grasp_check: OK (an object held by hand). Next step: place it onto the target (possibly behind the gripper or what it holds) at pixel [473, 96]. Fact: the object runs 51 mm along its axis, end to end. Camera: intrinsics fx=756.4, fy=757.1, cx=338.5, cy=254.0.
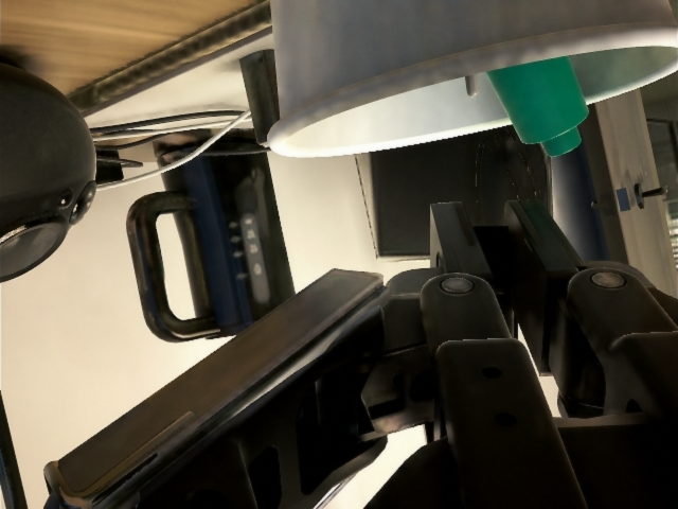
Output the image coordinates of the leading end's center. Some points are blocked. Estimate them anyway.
(482, 226)
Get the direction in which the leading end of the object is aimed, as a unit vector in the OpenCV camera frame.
[-0.04, -1.00, -0.05]
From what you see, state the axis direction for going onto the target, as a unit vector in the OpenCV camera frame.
[-0.21, -0.98, -0.02]
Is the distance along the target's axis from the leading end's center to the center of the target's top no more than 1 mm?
No
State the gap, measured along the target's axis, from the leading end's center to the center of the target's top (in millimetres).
28.0 mm
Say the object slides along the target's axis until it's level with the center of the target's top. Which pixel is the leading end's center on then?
(456, 100)
